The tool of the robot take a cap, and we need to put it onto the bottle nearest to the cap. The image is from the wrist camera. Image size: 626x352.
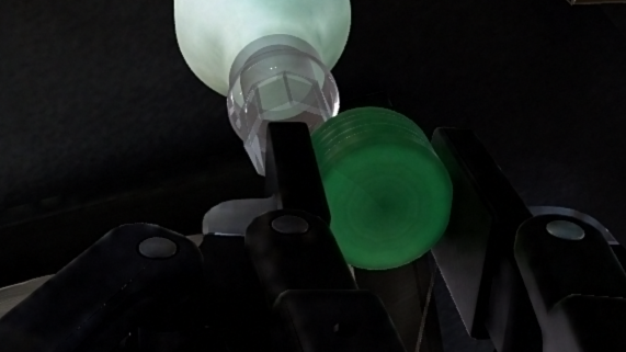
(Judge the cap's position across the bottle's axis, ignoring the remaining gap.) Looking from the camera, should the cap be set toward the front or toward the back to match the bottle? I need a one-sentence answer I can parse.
It should be set toward the back.
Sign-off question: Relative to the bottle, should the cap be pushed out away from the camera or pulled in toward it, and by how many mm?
Out away from the camera, 2.7 mm
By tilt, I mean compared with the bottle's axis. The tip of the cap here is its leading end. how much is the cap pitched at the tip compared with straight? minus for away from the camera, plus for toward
-10°
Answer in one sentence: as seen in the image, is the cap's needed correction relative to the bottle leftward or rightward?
Its needed correction is leftward.
